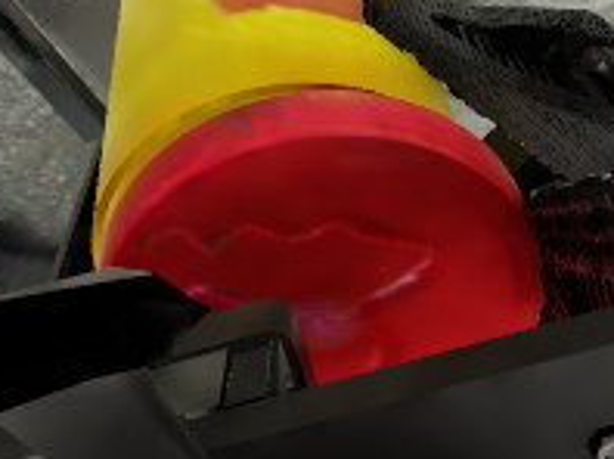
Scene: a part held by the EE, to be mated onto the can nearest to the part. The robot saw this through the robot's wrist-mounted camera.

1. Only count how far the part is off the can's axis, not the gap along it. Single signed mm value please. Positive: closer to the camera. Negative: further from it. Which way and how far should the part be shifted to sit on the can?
1.6
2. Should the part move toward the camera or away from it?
toward
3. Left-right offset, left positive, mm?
-4.3 mm
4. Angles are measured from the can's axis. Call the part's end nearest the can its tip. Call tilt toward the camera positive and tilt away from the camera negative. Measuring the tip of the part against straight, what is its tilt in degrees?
-6°
